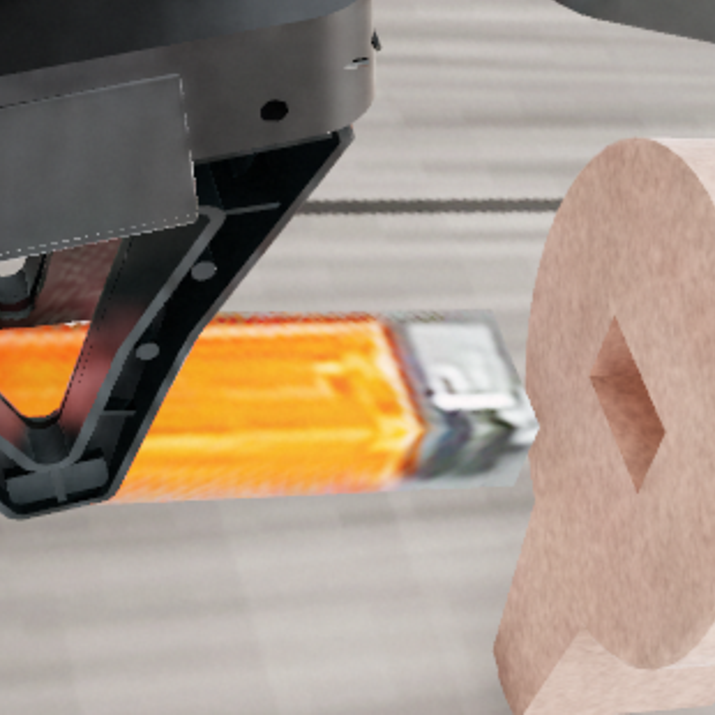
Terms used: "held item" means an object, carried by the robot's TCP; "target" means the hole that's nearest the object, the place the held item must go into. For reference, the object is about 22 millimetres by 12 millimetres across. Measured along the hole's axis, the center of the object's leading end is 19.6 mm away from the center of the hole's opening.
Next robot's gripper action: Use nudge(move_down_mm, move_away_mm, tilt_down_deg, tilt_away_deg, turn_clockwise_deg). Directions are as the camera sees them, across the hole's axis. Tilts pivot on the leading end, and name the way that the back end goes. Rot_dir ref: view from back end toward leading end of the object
nudge(1.4, 1.9, 0, 1, 0)

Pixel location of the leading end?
(502, 396)

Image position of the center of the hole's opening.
(625, 403)

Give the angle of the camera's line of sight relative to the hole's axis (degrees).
64°

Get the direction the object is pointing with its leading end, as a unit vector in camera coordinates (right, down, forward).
[0.90, -0.01, 0.43]

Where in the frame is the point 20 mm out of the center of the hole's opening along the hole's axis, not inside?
(495, 407)

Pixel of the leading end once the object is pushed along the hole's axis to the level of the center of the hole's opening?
(631, 393)
